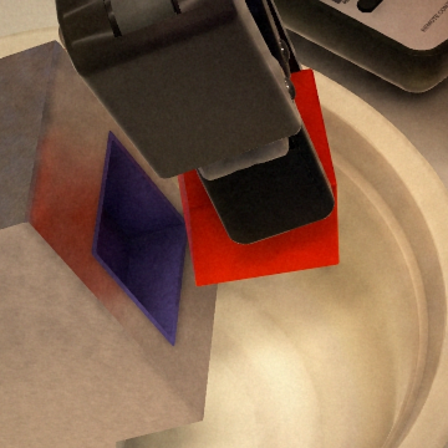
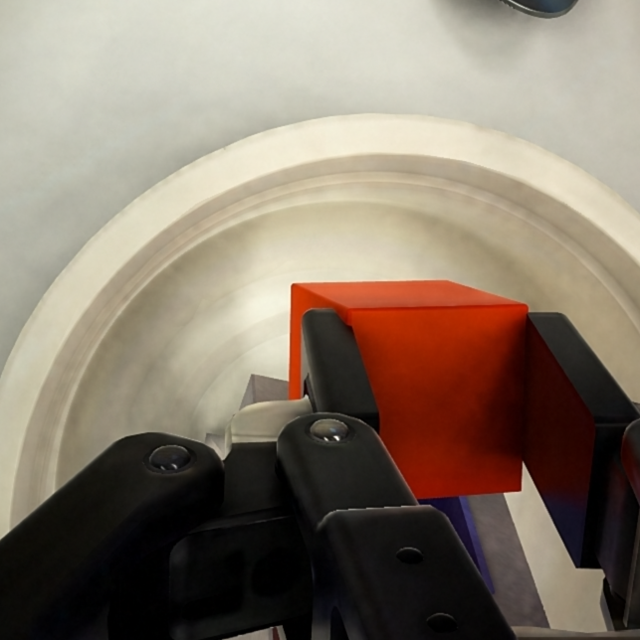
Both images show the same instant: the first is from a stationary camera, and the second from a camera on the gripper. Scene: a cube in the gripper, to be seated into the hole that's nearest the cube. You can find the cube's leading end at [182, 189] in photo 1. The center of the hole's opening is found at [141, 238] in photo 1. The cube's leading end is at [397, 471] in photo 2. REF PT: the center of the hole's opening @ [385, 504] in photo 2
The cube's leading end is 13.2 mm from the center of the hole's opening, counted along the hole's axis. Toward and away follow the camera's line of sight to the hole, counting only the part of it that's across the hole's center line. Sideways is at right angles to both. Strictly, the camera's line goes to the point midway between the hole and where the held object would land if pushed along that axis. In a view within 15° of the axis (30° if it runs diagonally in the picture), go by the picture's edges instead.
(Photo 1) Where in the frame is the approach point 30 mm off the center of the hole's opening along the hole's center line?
[269, 201]
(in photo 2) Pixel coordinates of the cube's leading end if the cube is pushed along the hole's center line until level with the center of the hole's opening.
[371, 529]
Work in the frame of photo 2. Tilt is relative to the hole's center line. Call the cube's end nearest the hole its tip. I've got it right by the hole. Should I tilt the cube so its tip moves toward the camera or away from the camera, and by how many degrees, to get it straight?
Tip away from the camera, 18°
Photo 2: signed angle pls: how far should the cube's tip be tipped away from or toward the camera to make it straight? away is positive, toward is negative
+18°
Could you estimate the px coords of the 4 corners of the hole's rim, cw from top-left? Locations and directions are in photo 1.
[112, 138], [184, 225], [171, 338], [95, 252]
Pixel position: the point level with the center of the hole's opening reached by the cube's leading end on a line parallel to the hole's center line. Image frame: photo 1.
[126, 206]
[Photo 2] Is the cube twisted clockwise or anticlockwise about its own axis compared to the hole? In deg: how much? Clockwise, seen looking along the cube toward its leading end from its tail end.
9 degrees anticlockwise
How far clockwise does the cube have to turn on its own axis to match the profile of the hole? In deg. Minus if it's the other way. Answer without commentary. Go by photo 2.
9
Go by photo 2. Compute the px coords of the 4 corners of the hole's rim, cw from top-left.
[296, 432], [448, 462], [485, 586], [310, 554]
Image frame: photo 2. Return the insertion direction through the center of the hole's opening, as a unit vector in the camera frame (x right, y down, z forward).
[-0.26, 0.85, 0.46]
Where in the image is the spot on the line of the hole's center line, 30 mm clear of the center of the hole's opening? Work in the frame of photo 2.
[445, 370]
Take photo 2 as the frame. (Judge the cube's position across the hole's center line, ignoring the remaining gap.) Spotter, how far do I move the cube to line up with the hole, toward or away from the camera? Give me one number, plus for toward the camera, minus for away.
-8 mm
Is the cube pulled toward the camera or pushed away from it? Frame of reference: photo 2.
pulled
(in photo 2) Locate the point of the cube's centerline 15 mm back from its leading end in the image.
[399, 380]
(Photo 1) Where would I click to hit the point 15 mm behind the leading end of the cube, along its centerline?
[255, 179]
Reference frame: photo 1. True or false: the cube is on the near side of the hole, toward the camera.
True
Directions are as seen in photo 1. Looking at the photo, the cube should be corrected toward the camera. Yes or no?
No
